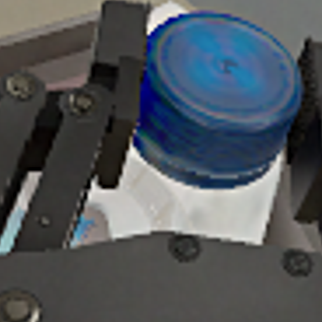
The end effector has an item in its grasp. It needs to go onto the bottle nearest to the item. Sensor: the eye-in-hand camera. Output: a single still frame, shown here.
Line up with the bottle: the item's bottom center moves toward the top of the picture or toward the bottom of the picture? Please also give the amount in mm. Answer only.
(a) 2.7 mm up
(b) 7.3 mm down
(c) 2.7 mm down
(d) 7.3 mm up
b
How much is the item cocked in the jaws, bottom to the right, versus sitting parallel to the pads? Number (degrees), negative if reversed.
0
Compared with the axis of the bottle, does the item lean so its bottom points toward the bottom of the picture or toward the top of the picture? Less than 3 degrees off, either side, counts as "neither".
Down
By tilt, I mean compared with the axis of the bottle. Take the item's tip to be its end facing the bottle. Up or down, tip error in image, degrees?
Down 17°
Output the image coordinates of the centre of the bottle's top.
(117, 209)
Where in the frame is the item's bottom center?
(201, 126)
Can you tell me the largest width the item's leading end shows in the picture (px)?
163 px
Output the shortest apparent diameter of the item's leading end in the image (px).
116 px
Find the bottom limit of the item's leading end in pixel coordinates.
(206, 191)
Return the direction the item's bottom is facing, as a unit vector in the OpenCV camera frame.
[-0.28, 0.69, 0.67]
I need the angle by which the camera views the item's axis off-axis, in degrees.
45 degrees
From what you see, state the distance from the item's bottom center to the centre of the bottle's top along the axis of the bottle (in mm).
30.3 mm
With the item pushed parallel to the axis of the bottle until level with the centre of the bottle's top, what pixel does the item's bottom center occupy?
(157, 182)
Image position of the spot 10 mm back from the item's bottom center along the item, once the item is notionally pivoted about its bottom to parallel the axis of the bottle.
(218, 105)
